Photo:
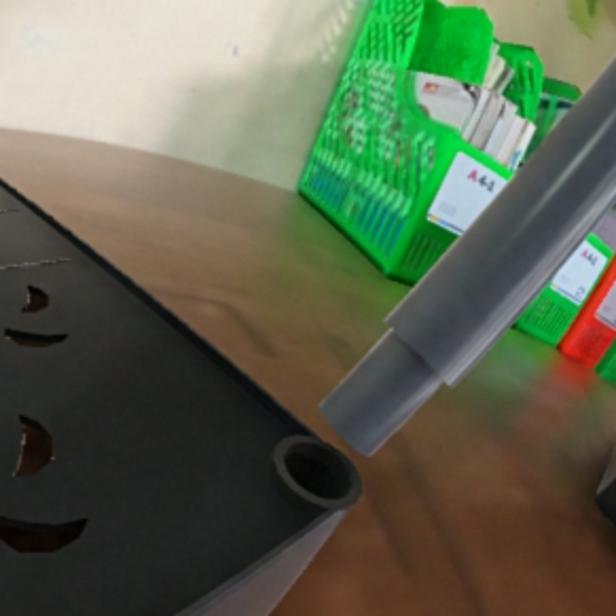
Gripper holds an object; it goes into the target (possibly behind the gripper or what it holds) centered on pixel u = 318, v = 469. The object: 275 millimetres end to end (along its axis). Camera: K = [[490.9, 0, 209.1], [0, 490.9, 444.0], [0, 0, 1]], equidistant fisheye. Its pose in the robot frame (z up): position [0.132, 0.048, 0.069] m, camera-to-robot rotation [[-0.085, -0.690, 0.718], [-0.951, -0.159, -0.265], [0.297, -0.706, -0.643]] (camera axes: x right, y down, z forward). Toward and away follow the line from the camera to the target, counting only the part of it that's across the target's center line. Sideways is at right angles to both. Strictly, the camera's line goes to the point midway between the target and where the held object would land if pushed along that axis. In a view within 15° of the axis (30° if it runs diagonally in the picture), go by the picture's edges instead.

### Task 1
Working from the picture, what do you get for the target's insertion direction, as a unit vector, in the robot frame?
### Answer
[0.00, 0.00, -1.00]

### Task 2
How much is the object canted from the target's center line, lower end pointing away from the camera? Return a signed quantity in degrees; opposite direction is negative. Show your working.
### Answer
If it were straight, the object would be seen about 59° from end-on
It's seen about 78° from end-on
Its upper end leans 78 - 59 = 19° further from the camera, so its lower end points nearer to the camera
Final answer: -19

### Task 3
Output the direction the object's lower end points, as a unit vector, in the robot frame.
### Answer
[-0.12, 0.36, -0.92]

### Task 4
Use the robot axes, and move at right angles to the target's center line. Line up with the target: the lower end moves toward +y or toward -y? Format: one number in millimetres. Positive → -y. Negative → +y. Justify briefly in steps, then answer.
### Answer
Move to the right ≈ -0.2 mm, along [-0.59, -0.80, 0.00]
Move further from the camera ≈ -6.8 mm, along [0.80, -0.59, 0.00]
y: -0.2 × -0.8 + -6.8 × -0.59 = 4.2 mm
Final answer: -4.2

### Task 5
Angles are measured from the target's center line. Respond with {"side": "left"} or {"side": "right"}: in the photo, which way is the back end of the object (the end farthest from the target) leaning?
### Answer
{"side": "right"}

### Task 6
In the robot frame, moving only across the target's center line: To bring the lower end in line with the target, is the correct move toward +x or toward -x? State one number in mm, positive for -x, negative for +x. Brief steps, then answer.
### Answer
Move to the right ≈ -0.2 mm, along [-0.59, -0.80, 0.00]
Move further from the camera ≈ -6.8 mm, along [0.80, -0.59, 0.00]
x: -0.2 × -0.59 + -6.8 × 0.8 = -5.3 mm
Final answer: 5.3

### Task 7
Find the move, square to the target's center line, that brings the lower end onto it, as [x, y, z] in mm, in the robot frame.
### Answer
[-5.4, 4.2, 0.0]

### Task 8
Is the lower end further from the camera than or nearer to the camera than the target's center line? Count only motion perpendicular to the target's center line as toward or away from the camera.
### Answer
Further
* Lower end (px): (345, 429)
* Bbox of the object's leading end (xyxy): [319, 403, 370, 456]
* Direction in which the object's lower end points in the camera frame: [-0.61, 0.68, 0.41]
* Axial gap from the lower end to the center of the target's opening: 5.3 mm
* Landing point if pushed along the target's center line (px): (332, 451)
